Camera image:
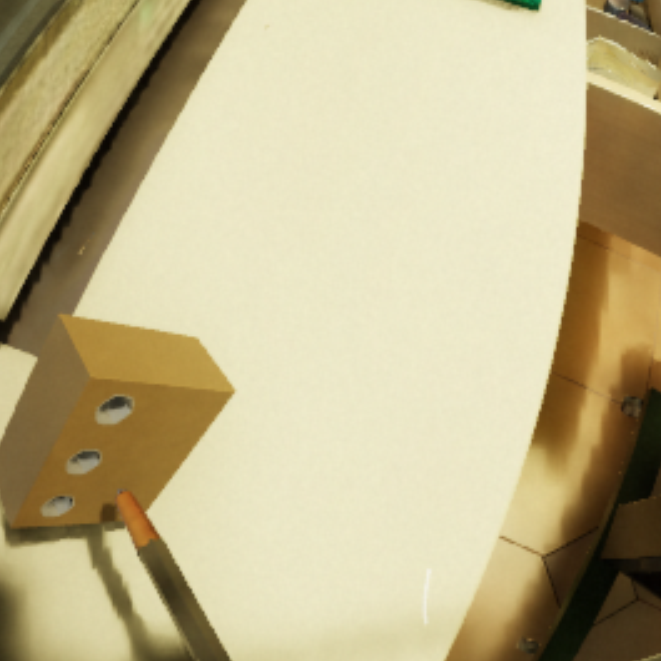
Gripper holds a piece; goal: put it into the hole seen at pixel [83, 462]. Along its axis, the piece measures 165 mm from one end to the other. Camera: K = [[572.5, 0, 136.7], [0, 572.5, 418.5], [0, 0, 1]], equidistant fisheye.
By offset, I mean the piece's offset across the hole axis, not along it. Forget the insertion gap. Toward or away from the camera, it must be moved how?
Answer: Toward the camera
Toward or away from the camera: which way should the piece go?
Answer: Toward the camera
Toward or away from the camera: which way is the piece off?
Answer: Away from the camera
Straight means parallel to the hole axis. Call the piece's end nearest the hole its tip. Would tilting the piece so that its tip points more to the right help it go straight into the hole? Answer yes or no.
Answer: yes
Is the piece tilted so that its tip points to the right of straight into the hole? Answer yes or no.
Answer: no
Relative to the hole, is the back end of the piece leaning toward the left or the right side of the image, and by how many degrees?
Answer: Toward the right side, 2 degrees
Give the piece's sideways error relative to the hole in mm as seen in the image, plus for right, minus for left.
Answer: +5.4 mm
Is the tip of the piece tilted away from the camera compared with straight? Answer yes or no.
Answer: no
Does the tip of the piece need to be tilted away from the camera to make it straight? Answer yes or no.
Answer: yes
